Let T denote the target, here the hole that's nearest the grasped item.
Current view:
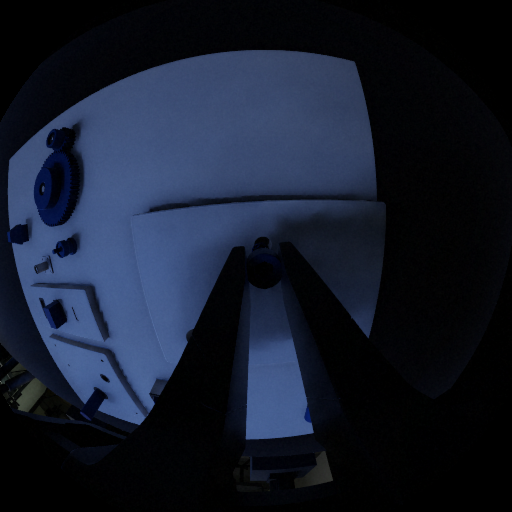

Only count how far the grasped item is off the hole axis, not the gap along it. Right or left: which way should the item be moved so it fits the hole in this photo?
right
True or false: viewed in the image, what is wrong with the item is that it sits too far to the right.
False
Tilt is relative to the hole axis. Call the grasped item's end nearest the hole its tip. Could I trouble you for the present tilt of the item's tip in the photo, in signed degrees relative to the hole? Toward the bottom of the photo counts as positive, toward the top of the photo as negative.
-2°
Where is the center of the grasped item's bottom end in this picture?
(260, 250)
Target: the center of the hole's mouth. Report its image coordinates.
(263, 245)
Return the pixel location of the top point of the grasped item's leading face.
(260, 241)
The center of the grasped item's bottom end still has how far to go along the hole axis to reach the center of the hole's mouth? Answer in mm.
Can't tell exactly from nearly end-on: probably 4 to 15 mm. A side view would help.
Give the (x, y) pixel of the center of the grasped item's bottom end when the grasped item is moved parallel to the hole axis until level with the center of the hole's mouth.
(259, 245)
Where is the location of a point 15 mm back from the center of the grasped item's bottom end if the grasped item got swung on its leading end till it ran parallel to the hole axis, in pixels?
(262, 258)
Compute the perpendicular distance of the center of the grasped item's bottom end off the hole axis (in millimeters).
1.7
